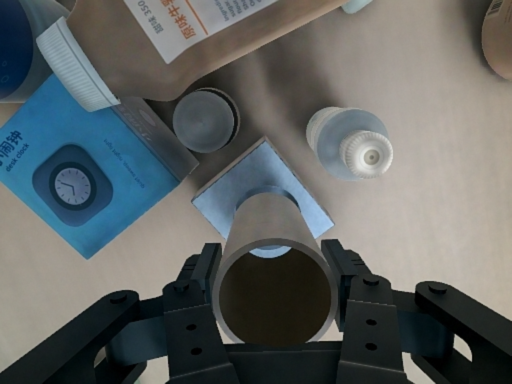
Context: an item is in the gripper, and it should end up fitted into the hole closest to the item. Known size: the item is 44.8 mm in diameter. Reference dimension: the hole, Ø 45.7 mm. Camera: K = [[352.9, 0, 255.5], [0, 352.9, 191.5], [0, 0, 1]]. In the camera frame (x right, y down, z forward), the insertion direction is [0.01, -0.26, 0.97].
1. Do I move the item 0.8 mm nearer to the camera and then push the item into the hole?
Not yet. Swing the item's back end 5.6° further from the camera, pivoting on its leading end. Then make that move, and push it straight in.
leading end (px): [268, 227]
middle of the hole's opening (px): [267, 218]
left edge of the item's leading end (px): [232, 229]
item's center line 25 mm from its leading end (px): [269, 239]
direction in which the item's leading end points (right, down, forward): [0.01, -0.16, 0.99]
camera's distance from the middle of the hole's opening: 23.7 cm
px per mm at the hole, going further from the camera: 1.4
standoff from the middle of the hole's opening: 14.9 mm
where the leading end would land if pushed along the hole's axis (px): [267, 219]
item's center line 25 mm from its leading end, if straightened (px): [268, 243]
